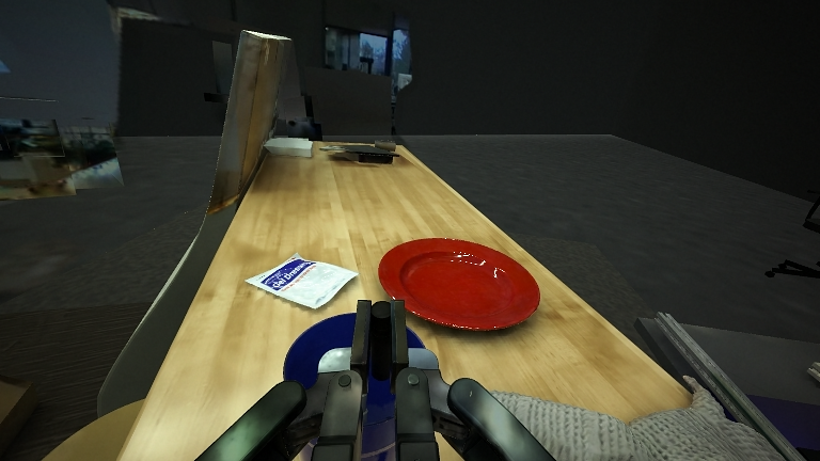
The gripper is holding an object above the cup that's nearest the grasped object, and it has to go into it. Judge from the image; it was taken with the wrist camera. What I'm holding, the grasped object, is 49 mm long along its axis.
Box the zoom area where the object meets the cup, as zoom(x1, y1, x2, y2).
zoom(180, 131, 510, 461)
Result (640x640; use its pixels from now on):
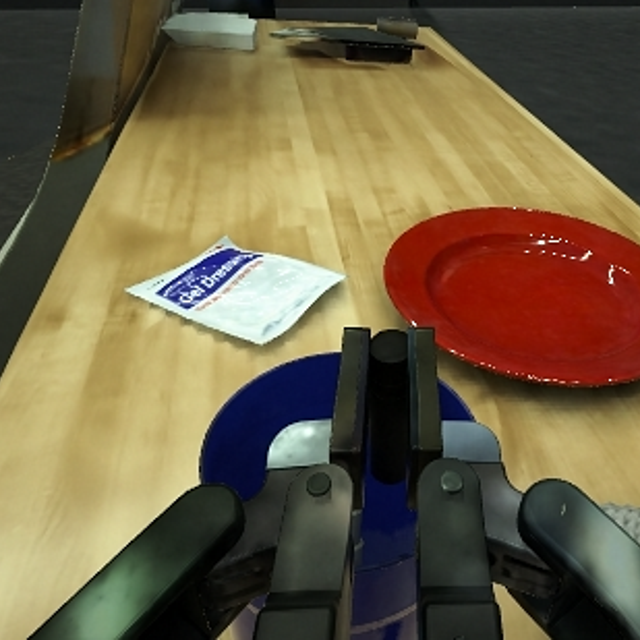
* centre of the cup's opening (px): [346, 440]
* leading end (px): [390, 464]
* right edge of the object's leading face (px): [412, 464]
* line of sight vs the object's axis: 33.5°
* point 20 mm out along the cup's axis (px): [348, 391]
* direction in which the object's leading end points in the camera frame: [-0.05, 0.83, 0.55]
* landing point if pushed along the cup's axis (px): [388, 495]

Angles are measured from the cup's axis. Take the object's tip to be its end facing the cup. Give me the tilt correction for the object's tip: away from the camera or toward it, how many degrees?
Toward the camera, 8.5°

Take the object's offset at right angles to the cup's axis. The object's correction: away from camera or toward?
Away from the camera.

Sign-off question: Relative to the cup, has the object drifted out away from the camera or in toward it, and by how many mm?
In toward the camera, 20.1 mm

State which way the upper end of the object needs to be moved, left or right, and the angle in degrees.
Right, 3.3 degrees

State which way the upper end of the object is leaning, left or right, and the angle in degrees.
Left, 3.3 degrees
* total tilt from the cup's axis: 9.1°
